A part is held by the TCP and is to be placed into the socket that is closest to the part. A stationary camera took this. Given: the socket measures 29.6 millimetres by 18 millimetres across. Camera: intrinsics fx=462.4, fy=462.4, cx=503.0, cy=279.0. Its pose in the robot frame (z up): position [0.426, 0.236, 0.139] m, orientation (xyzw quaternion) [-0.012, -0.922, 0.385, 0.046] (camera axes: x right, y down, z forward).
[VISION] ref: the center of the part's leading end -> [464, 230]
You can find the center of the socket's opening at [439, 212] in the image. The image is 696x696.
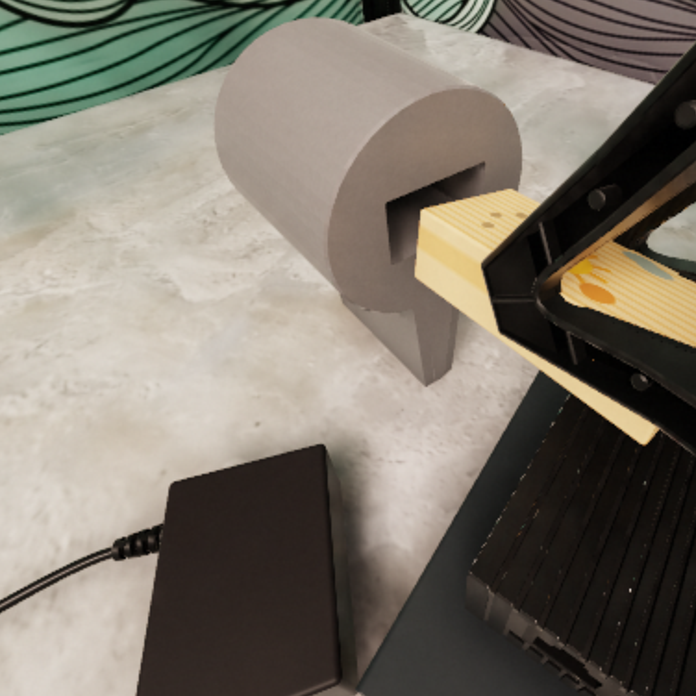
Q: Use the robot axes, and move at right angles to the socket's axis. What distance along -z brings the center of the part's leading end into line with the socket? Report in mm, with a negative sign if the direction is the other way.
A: 0.1
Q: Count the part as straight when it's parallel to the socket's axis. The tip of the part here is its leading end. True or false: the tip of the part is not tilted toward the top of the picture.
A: True
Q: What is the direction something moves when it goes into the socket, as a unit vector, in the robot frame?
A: [0.67, -0.74, 0.00]
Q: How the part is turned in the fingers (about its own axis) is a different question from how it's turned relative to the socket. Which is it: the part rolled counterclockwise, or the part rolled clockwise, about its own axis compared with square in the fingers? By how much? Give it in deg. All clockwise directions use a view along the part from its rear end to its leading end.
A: 1 degree counterclockwise
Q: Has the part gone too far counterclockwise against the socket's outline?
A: No
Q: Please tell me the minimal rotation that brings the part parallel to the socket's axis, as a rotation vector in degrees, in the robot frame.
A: [-3, -3, -1]
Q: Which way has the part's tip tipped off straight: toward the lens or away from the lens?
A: Away from the lens, by 2°.
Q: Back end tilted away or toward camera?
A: toward
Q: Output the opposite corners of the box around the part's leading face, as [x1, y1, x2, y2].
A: [412, 187, 510, 277]
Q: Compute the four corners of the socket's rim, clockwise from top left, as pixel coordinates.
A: [384, 202], [485, 160], [481, 219], [391, 266]
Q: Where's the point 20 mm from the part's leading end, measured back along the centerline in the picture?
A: [528, 269]
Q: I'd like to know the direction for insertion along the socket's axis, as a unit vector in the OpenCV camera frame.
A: [-0.71, -0.53, 0.46]
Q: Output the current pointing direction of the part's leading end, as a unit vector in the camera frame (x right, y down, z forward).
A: [-0.73, -0.47, 0.50]
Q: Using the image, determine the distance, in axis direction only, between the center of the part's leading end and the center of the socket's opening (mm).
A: 9.0
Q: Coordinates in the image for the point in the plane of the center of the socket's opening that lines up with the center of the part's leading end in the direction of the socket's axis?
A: [439, 212]
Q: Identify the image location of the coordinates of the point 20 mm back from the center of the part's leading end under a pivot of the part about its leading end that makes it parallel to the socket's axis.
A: [527, 275]
